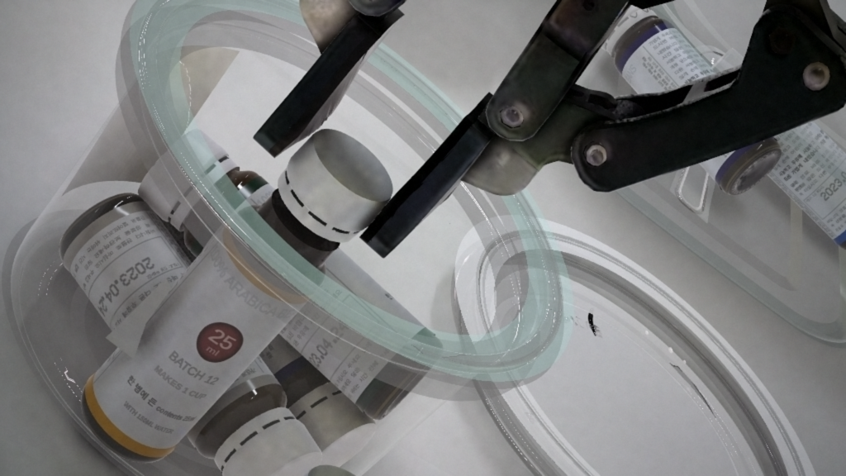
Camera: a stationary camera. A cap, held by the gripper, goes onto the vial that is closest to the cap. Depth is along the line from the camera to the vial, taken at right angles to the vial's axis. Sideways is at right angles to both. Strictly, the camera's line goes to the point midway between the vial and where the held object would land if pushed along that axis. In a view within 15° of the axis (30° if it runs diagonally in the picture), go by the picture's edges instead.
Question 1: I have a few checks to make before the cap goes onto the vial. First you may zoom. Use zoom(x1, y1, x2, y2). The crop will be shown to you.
zoom(220, 120, 380, 280)
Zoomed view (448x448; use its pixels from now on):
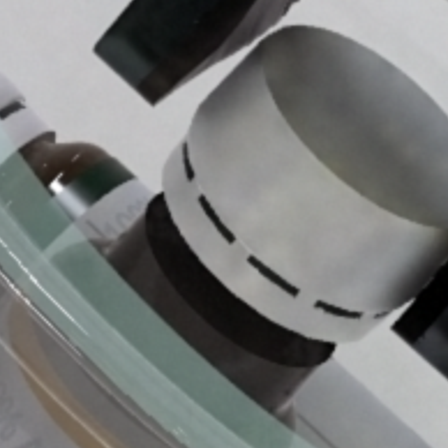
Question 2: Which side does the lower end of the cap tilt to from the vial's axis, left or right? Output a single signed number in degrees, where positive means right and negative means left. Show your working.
Lower end at [270, 243]
10 mm back along its center line: [348, 155]
If it were straight, that would be at [349, 155]
The difference has a component of 1.2 px left
At about 13.2 px/mm, that's 1.2 / 13.2 = 0.1 mm
Its rear end leans asin(0.1 / 10) = 1° that way, so its lower end points right
=> 1
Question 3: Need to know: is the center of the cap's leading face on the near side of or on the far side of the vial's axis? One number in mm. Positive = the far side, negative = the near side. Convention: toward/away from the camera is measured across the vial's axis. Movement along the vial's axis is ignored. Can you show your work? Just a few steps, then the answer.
Lower end at [270, 243], vial at [241, 277]
Gap along the axis ≈ 3.0 mm
Pushed straight on, it lands at [247, 269]
Its miss has a component of 9.9 px to the far side
Scale that way ≈ 6.06 px/mm
Offset = 9.9 / 6.06 = 1.6 mm
=> 1.6
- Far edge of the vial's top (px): [278, 236]
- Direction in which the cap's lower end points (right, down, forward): [-0.60, 0.66, 0.45]
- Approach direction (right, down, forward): [-0.61, 0.66, 0.44]
